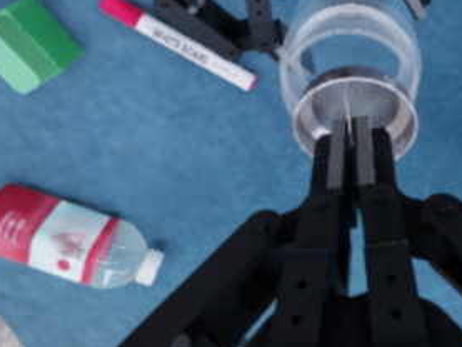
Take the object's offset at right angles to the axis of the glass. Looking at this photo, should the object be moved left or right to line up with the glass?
It should be moved left.
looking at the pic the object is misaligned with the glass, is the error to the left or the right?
to the right
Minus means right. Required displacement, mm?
3.3 mm
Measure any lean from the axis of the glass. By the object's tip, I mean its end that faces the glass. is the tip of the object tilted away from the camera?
no
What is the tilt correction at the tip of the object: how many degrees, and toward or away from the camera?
8° away from the camera
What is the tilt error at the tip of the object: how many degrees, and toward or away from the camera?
8° toward the camera
